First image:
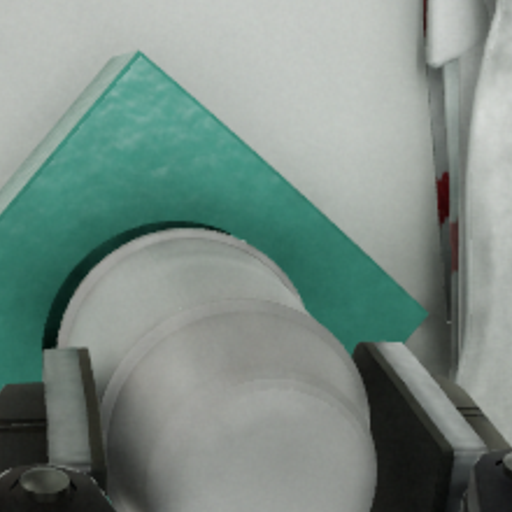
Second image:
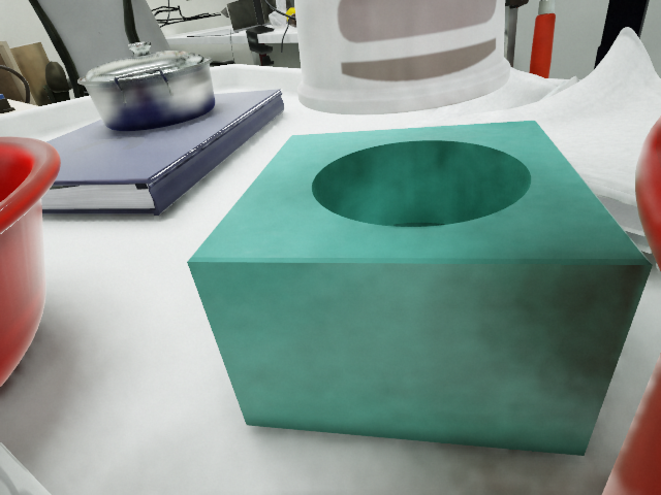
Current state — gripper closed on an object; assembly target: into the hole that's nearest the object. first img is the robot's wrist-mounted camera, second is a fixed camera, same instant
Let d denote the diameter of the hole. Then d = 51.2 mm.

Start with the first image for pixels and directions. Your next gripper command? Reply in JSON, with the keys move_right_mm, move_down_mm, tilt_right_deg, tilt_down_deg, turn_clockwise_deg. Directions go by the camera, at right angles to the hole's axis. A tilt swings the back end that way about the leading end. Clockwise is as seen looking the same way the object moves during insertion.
{"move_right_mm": 1.2, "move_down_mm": 3.9, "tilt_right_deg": 1, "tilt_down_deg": 0, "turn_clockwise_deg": 0}

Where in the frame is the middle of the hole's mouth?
x=173, y=352

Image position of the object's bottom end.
x=184, y=356

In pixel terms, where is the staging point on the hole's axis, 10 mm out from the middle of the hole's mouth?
x=181, y=364

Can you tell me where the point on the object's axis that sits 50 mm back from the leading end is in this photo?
x=236, y=439

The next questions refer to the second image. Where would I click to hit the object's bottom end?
x=399, y=85

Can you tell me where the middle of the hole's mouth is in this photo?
x=415, y=174

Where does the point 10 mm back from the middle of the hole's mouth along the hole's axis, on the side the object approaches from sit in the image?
x=415, y=134

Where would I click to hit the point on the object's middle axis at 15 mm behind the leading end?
x=396, y=9

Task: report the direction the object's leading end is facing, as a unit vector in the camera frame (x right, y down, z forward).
[0.13, 0.84, 0.53]

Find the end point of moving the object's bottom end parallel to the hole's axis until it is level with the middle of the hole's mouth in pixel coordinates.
x=401, y=171

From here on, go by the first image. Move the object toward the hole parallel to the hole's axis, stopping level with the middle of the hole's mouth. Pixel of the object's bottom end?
x=167, y=332
